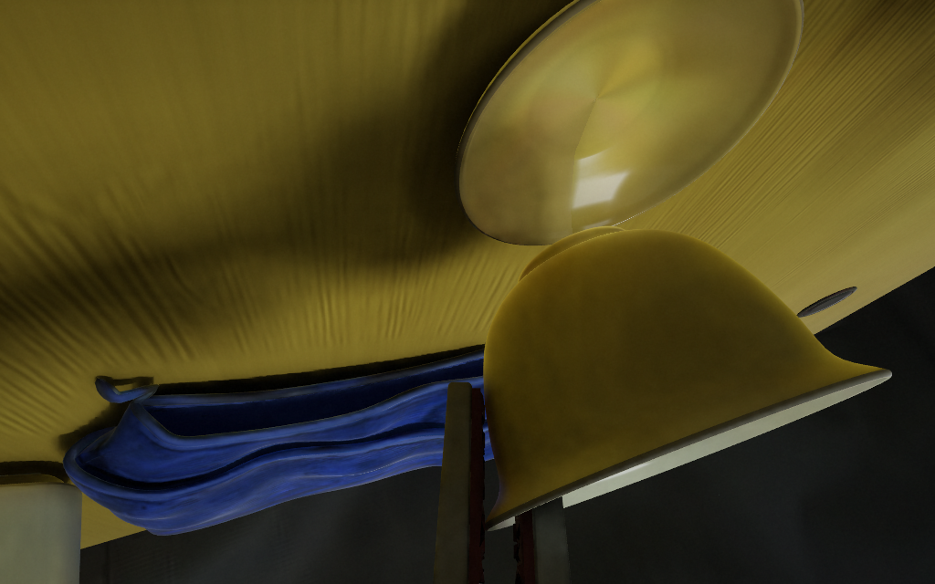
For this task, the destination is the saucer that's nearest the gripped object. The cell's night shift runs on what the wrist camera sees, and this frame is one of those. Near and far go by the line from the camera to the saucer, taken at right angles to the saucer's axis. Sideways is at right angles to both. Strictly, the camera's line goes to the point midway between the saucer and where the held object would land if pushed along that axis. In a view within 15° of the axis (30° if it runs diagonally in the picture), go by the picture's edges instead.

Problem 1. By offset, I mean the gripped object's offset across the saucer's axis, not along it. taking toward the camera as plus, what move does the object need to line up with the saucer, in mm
+4 mm

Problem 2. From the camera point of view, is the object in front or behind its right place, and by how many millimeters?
Behind, 4 mm

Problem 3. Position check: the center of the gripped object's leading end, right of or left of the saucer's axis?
left

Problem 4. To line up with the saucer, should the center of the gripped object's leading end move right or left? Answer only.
right

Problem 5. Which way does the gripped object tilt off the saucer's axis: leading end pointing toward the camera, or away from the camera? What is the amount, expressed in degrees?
0.7° away
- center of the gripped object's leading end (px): (573, 264)
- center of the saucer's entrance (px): (622, 140)
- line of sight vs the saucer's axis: 57.1°
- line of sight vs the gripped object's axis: 65.2°
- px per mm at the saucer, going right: 3.9
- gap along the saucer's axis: 24 mm
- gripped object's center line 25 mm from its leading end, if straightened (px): (614, 344)
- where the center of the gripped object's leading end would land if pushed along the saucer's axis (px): (540, 199)
